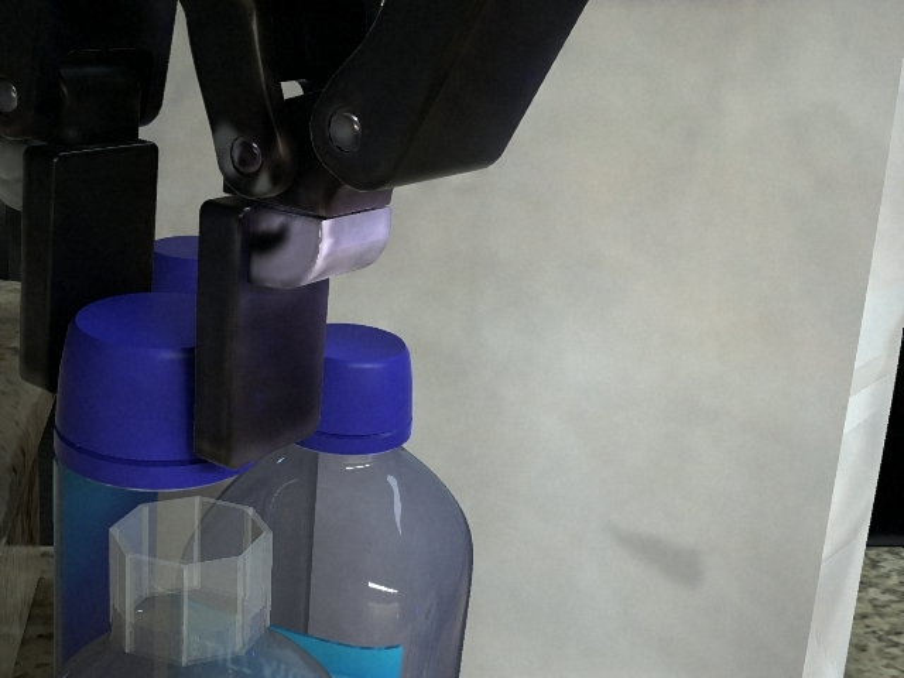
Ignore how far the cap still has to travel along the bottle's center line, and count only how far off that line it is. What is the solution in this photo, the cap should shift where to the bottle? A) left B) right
B
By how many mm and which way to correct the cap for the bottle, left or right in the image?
5 mm right
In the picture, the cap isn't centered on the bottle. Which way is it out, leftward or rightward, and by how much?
Leftward, 5 mm
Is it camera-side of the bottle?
Yes.
